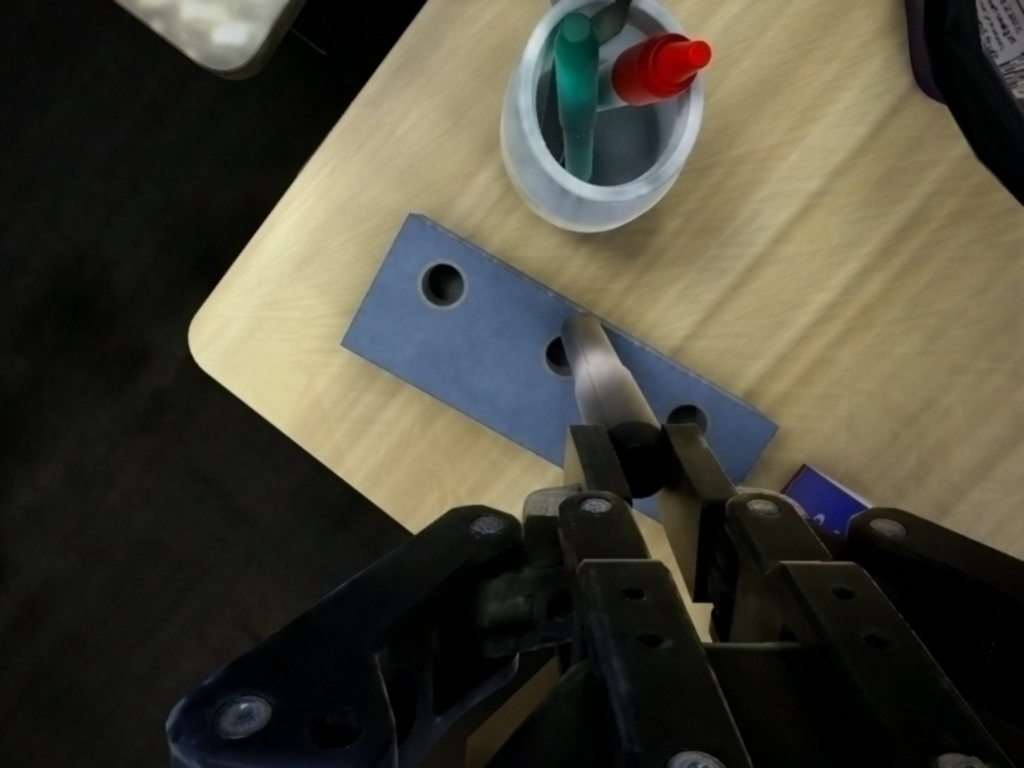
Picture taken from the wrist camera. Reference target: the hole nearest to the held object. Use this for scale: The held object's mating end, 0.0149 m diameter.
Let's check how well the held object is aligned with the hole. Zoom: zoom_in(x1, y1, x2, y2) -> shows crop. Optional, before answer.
zoom_in(480, 260, 650, 430)
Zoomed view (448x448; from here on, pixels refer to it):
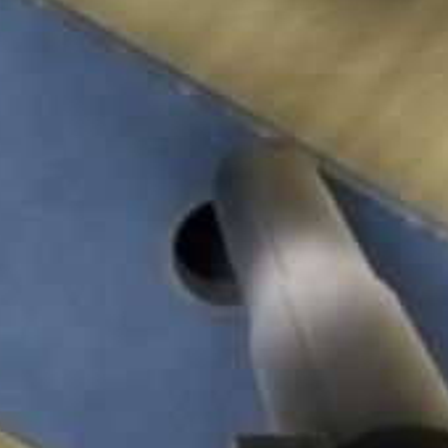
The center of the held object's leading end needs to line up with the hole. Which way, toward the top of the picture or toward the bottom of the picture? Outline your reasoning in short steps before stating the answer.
Leading end at (265, 190), hole at (227, 252)
Gap along the axis ≈ 6.0 mm
Pushed straight in, it lands at (263, 184)
Its miss has a component of 68.2 px toward the top of the picture
Scale that way ≈ 7.03 px/mm
Offset = 68.2 / 7.03 = 9.7 mm
Final answer: Down
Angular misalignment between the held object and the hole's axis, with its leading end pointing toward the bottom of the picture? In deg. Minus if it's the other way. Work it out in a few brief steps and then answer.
Leading end at (265, 190)
50 mm back along its center line: (312, 300)
If it were straight, that would be at (292, 250)
The difference has a component of 49.6 px toward the bottom of the picture
At about 8.7 px/mm, that's 49.6 / 8.7 = 5.7 mm
Its tail end leans asin(5.7 / 50) = 7° that way, so its leading end points toward the top of the picture
Final answer: -7
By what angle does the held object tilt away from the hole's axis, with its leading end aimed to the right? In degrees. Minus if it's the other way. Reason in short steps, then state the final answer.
Leading end at (265, 190)
50 mm back along its center line: (312, 300)
If it were straight, that would be at (292, 250)
The difference has a component of 20.9 px to the right
At about 8.86 px/mm, that's 20.9 / 8.86 = 2.4 mm
Its tail end leans asin(2.4 / 50) = 3° that way, so its leading end points to the left
Final answer: -3
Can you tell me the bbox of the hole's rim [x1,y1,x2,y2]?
[172, 198, 282, 306]
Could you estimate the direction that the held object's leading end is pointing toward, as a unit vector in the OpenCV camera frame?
[-0.02, -0.31, 0.95]
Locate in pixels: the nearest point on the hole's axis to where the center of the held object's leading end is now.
(229, 259)
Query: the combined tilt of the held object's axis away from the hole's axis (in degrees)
7 degrees
